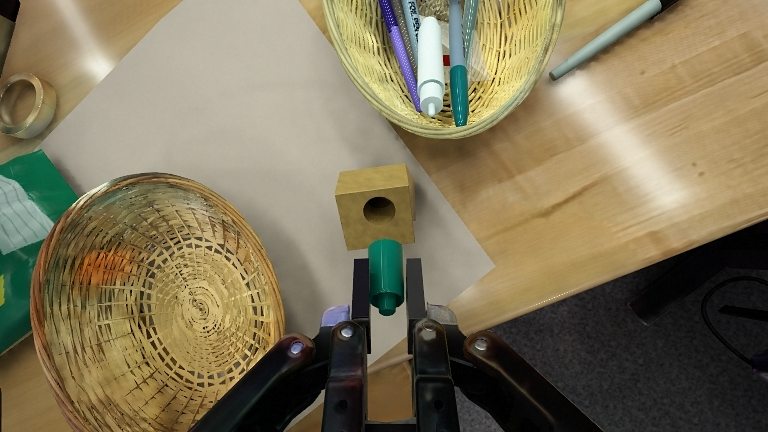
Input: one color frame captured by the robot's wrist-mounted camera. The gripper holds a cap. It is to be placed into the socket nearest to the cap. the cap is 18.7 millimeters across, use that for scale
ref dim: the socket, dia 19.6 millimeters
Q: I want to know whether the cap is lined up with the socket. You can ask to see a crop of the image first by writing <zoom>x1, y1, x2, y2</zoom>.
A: <zoom>290, 140, 460, 310</zoom>
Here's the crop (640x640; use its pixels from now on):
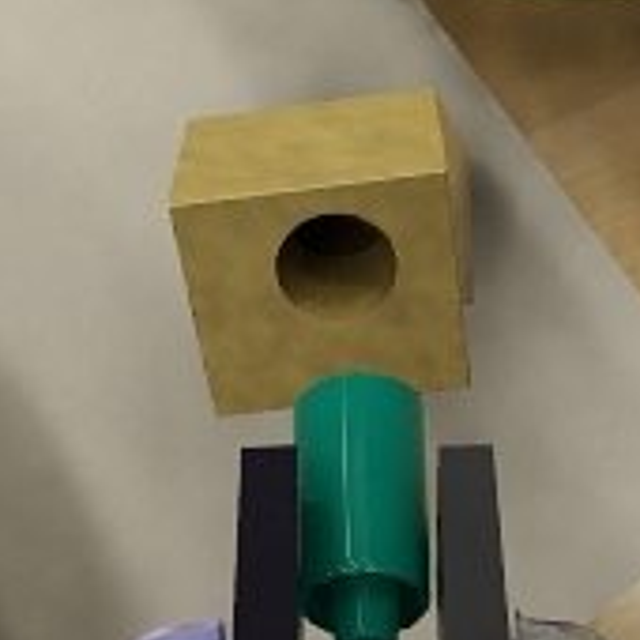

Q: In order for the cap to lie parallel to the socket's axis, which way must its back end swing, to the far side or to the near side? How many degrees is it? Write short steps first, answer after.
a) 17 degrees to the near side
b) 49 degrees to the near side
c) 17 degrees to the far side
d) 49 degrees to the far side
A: If it were straight, the cap would be seen about 35° from end-on
It's seen about 52° from end-on
Its back end leans 52 - 35 = 17° to the far side, so its leading end points to the near side
Answer: a

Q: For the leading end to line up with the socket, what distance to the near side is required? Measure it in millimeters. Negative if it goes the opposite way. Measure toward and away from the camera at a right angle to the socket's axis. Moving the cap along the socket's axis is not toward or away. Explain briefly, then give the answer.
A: Leading end at [359, 415], socket at [336, 267]
Gap along the axis ≈ 35.5 mm
Pushed straight in, it lands at [356, 288]
Its miss has a component of 21.3 px to the far side
Scale that way ≈ 5.39 px/mm
Offset = 21.3 / 5.39 = 4.0 mm
Answer: 4.0

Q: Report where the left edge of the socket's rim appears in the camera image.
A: [275, 268]

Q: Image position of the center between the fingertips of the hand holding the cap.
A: [364, 507]

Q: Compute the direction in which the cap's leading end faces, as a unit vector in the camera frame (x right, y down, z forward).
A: [-0.02, -0.73, 0.69]

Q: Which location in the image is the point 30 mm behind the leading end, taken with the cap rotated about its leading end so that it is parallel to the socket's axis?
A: [363, 559]
